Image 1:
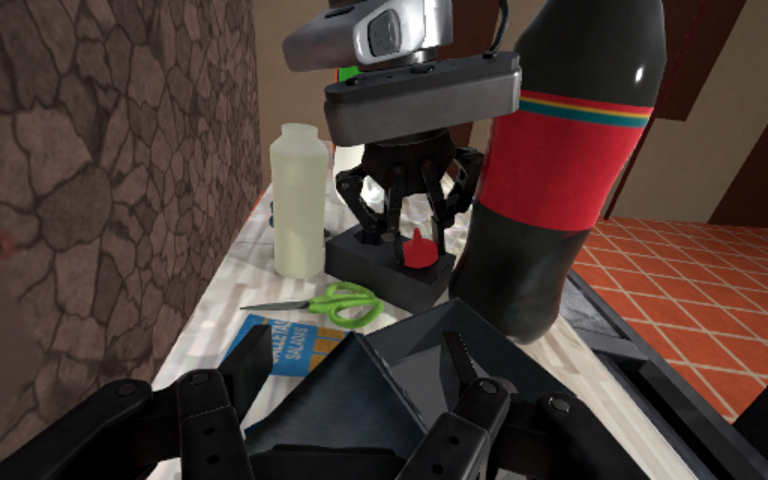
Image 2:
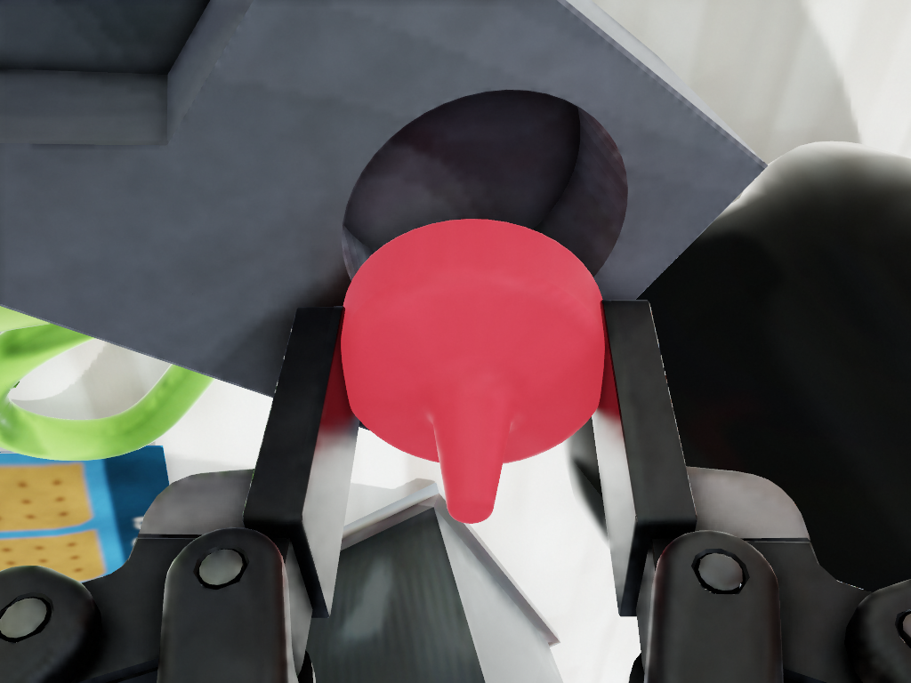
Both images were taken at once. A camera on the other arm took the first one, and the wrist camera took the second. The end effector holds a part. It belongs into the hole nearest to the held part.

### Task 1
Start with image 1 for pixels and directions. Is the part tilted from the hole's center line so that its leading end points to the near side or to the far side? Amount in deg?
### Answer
5° to the far side
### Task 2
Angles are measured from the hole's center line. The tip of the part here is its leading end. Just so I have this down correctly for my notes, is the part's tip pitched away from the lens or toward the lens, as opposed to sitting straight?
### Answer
Away
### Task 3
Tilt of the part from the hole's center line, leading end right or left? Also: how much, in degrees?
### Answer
14° right
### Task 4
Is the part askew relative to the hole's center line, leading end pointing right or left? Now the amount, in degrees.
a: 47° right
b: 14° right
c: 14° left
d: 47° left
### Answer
b
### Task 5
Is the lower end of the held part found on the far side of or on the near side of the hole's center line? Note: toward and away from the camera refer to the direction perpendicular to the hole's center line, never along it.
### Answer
near side
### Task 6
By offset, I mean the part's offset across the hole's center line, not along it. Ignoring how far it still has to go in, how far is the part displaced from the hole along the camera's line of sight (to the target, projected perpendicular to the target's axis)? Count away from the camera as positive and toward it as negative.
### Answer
-13 mm
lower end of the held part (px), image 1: (419, 256)
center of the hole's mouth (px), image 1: (419, 255)
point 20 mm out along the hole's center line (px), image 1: (422, 240)
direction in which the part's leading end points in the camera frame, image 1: [0.15, 0.85, 0.50]
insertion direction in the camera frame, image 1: [-0.12, 0.88, 0.47]
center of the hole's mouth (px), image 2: (488, 229)
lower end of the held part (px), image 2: (473, 326)
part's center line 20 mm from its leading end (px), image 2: (471, 425)
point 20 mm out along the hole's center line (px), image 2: (530, 314)
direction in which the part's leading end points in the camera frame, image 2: [0.03, -0.68, 0.73]
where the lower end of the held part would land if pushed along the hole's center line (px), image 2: (462, 300)
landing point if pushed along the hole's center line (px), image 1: (418, 262)
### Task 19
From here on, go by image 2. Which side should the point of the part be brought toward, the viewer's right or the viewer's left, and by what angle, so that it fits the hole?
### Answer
The viewer's left, 15°
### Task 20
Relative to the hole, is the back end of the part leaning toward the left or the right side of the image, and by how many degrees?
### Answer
Toward the left side, 15 degrees
